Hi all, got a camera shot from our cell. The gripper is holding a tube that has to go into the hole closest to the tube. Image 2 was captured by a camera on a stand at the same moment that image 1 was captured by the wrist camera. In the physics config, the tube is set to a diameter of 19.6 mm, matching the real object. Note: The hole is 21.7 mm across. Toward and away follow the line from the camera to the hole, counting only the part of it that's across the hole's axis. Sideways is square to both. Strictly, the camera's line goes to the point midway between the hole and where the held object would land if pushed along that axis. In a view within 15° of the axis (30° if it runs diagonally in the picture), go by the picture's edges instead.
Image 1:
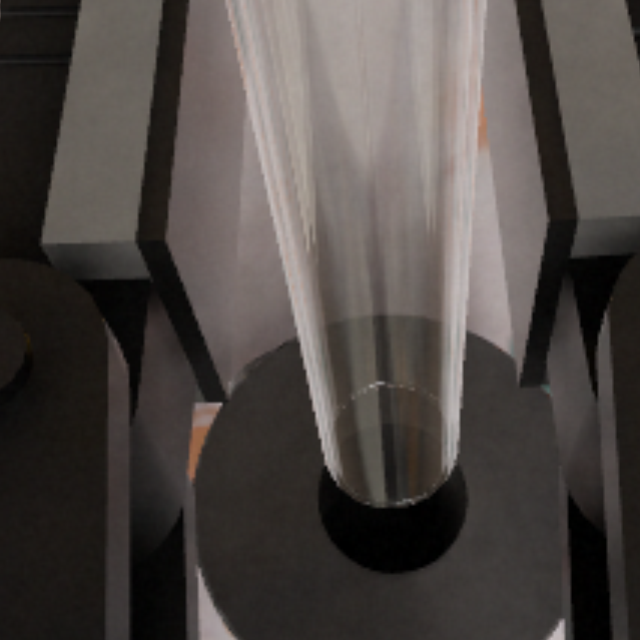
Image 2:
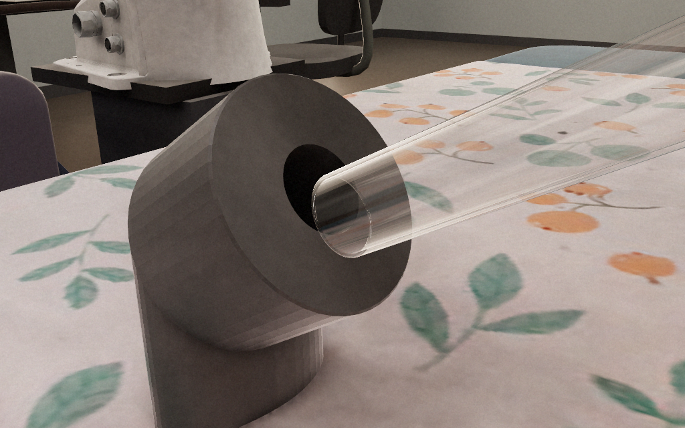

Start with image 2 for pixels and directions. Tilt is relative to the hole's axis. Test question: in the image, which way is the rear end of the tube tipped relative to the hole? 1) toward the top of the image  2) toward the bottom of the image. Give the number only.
2

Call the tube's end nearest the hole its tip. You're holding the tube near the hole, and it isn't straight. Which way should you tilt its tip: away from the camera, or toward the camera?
away

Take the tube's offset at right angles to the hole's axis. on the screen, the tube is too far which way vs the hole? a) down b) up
a
